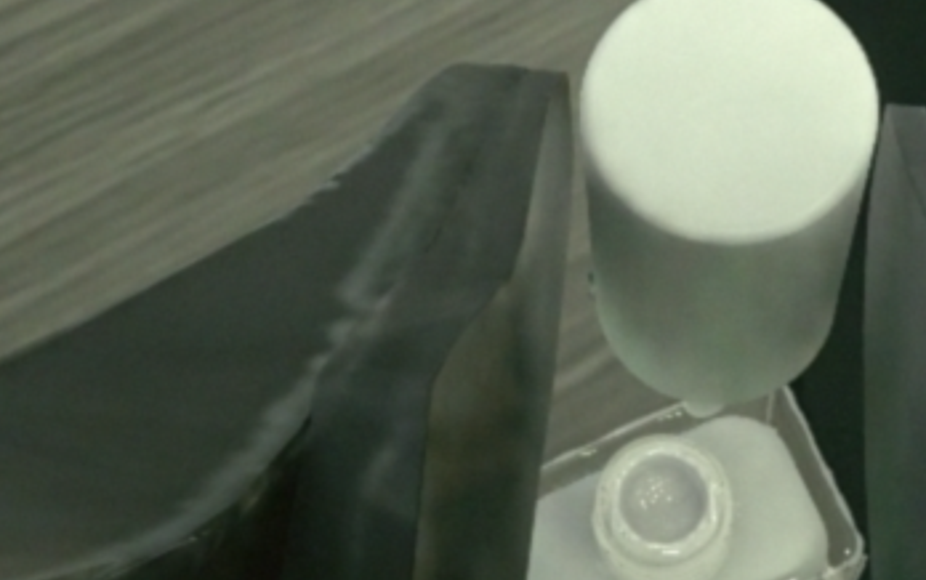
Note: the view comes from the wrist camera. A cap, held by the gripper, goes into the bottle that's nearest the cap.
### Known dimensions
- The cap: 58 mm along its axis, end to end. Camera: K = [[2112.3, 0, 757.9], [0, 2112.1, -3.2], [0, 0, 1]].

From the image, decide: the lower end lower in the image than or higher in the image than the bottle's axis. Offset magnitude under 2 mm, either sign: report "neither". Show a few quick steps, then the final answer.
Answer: Lower end at (707, 402), bottle at (663, 497)
Gap along the axis ≈ 18.3 mm
Pushed straight in, it lands at (705, 461)
Its miss has a component of 36.3 px up in the image
Scale that way ≈ 11.83 px/mm
Offset = 36.3 / 11.83 = 3.1 mm
Final answer: Higher
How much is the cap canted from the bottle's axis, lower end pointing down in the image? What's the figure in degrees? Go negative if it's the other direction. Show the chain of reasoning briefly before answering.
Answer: Lower end at (707, 402)
50 mm back along its center line: (725, 154)
If it were straight, that would be at (713, 158)
The difference has a component of 3.9 px up in the image
At about 16.67 px/mm, that's 3.9 / 16.67 = 0.2 mm
Its back end leans asin(0.2 / 50) = 0° that way
Final answer: 0
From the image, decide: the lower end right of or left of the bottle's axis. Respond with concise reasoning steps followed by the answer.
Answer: Lower end at (707, 402), bottle at (663, 497)
Gap along the axis ≈ 18.3 mm
Pushed straight in, it lands at (705, 461)
Its miss has a component of 42.1 px right
Scale that way ≈ 11.87 px/mm
Offset = 42.1 / 11.87 = 3.5 mm
Final answer: Right
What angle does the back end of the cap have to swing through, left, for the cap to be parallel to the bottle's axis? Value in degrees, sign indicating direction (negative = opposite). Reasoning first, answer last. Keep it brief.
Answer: Lower end at (707, 402)
50 mm back along its center line: (725, 154)
If it were straight, that would be at (713, 158)
The difference has a component of 12.1 px right
At about 17.94 px/mm, that's 12.1 / 17.94 = 0.7 mm
Its back end leans asin(0.7 / 50) = 1° that way, so its lower end points left
Final answer: 1
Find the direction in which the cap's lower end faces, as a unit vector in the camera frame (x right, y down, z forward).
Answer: [-0.04, 0.45, 0.89]
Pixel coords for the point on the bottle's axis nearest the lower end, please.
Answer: (660, 442)
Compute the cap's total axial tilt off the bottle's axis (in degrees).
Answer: 1°
